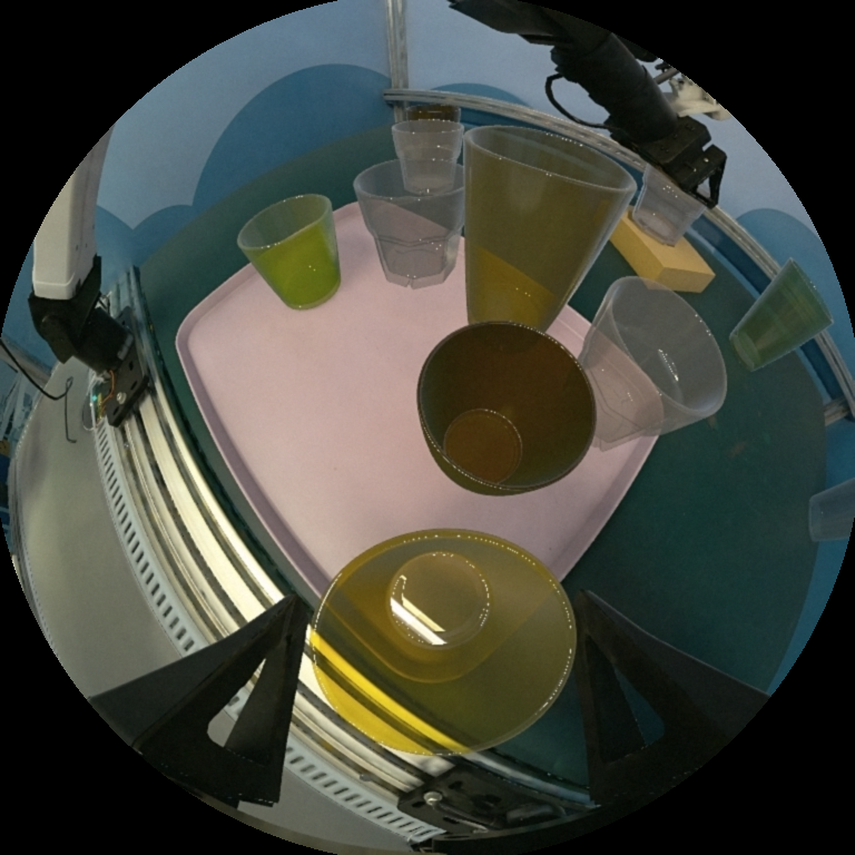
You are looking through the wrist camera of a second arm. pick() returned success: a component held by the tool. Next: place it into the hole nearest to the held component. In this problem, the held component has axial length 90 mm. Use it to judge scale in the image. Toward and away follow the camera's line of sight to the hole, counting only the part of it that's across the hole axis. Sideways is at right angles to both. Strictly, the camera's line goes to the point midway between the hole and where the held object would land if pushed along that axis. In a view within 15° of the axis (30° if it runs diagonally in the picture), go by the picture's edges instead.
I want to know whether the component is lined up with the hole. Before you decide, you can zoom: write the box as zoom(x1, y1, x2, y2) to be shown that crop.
zoom(580, 140, 700, 260)
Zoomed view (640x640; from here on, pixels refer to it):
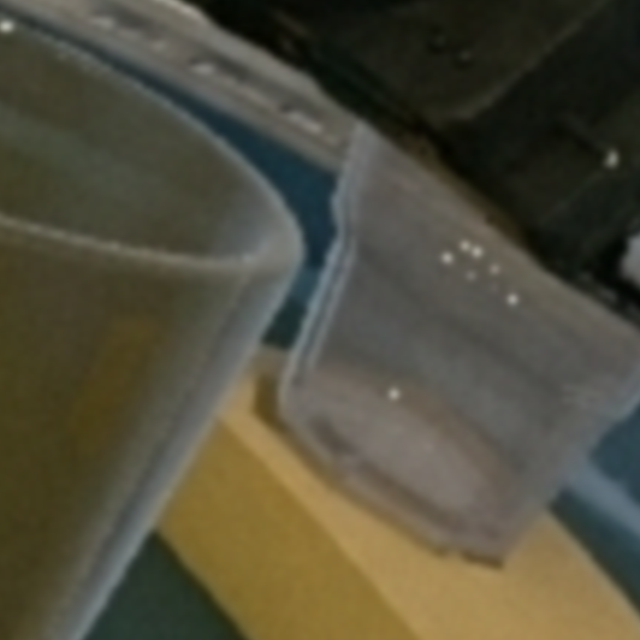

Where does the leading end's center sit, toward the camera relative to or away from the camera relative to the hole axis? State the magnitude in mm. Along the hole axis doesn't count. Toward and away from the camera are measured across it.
Can't tell exactly from this view: probably between 16.0 mm toward and 4.0 mm away. I'd look again from closer, or from another side.
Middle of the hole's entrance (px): (380, 467)
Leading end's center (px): (392, 468)
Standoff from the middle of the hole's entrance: 2.6 mm
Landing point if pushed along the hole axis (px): (387, 476)
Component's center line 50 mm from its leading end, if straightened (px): (481, 307)
